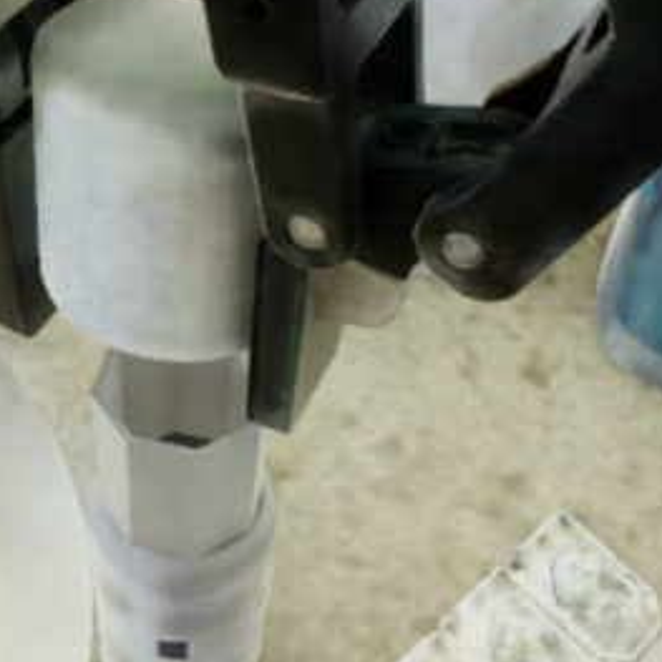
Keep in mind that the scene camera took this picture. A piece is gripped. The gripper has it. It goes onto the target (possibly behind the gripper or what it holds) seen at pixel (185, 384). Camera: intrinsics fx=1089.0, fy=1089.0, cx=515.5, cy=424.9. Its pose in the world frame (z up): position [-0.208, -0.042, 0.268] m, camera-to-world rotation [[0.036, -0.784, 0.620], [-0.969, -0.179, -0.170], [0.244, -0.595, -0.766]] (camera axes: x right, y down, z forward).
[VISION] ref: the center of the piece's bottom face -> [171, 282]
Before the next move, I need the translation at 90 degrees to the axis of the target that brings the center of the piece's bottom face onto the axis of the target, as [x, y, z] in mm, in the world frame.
[4.1, -1.5, 0.0]
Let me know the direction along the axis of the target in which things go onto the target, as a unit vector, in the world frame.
[0.00, 0.00, -1.00]
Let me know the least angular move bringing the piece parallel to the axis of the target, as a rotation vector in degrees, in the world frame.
[-2, -5, 0]
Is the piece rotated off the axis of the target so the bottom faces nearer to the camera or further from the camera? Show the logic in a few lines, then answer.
Bottom at [171, 282]
30 mm back along its center line: [182, 106]
If it were straight, that would be at [171, 116]
The difference has a component of 11.5 px further from the camera
At about 5.07 px/mm, that's 11.5 / 5.07 = 2.3 mm
Its rear end leans asin(2.3 / 30) = 4° that way, so its bottom points nearer to the camera
Answer: nearer
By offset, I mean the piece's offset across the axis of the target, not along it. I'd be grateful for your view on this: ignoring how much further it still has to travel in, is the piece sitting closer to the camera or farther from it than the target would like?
closer
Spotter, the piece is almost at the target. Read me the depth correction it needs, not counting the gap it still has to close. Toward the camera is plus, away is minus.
-3.7 mm
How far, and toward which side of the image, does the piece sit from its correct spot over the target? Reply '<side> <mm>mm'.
left 2.3mm
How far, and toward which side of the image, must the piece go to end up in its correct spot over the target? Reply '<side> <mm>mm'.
right 2.3mm
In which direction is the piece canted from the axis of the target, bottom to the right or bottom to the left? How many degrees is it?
2° left
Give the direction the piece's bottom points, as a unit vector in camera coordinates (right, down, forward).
[-0.27, 0.65, 0.71]
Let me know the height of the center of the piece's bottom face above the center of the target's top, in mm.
28.3
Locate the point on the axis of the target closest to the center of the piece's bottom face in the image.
[187, 265]
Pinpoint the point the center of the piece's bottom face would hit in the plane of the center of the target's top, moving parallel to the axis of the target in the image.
[171, 401]
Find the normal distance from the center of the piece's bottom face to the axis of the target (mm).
4.3
